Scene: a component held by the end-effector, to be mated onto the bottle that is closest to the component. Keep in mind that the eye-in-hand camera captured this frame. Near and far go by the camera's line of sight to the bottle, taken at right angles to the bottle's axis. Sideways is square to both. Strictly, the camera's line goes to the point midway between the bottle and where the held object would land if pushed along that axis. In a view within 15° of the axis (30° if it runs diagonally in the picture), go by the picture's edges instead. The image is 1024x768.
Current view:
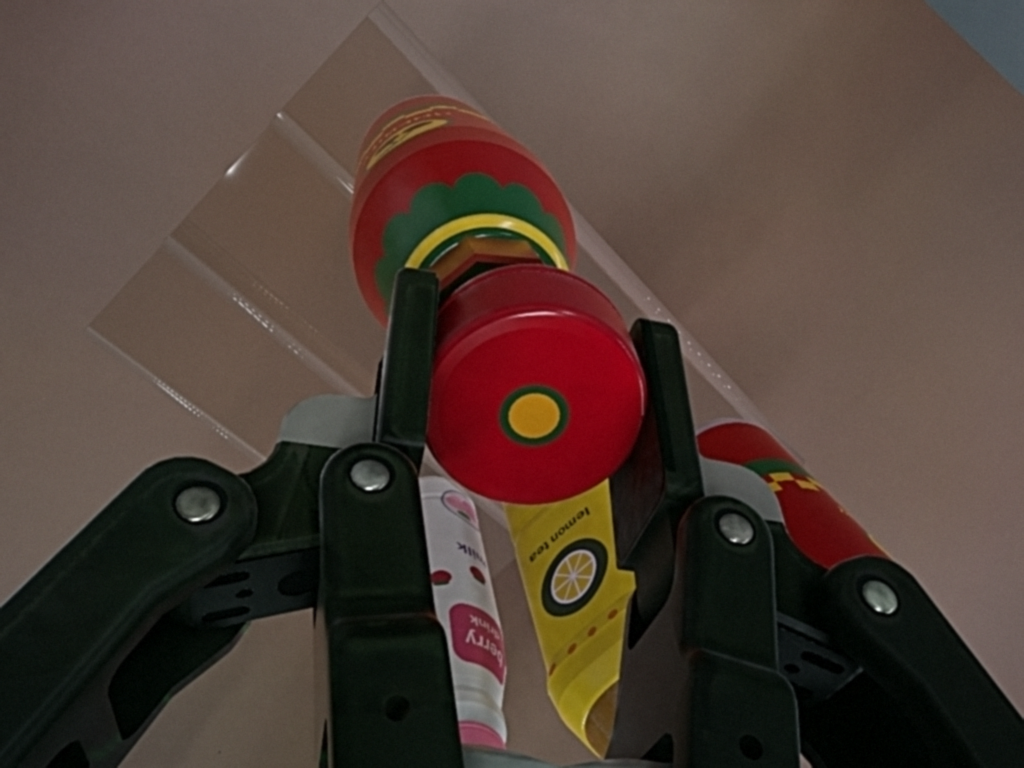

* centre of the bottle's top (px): [498, 331]
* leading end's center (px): [525, 361]
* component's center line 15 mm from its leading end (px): [532, 403]
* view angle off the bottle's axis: 21 deg
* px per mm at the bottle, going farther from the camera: 5.1
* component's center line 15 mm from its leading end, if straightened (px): [542, 396]
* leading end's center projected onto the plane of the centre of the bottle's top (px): [515, 338]
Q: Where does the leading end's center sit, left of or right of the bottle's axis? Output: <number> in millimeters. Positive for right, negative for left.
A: +2.4
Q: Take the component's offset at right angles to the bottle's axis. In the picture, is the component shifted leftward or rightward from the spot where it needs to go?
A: It's shifted rightward.
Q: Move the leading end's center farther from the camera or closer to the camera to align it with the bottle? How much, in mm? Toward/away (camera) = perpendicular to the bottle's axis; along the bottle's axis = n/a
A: closer, 2.6 mm
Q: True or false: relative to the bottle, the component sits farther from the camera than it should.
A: True
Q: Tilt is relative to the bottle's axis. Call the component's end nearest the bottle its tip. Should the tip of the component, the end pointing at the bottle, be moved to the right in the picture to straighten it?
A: No
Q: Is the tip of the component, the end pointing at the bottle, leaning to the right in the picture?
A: Yes
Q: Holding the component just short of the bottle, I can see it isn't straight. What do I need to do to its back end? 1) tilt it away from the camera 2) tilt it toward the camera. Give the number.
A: 2
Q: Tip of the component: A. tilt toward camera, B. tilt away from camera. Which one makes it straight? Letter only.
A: B
